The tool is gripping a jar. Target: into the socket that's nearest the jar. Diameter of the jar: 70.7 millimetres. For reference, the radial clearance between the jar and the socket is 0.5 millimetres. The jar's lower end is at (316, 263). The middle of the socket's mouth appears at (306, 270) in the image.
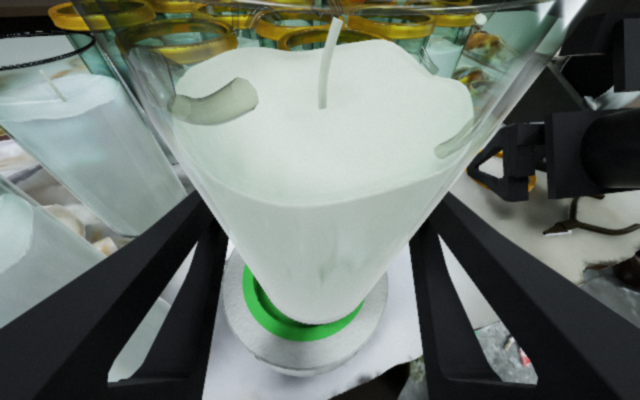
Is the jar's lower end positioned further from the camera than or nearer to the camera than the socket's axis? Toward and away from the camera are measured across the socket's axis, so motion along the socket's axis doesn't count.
nearer
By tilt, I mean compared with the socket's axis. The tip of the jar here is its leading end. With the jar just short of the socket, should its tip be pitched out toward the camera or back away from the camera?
Out toward the camera
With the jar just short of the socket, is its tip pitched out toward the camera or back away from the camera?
Back away from the camera
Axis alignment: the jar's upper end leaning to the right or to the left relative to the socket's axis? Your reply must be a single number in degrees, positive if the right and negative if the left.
0
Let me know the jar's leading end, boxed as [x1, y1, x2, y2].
[261, 216, 371, 325]
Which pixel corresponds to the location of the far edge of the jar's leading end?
(315, 216)
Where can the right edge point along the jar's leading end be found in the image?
(371, 262)
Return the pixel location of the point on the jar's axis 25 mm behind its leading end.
(317, 247)
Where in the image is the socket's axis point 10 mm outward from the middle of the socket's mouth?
(305, 263)
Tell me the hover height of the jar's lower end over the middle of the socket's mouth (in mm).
13.7
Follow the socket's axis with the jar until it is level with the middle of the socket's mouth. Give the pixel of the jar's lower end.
(316, 272)
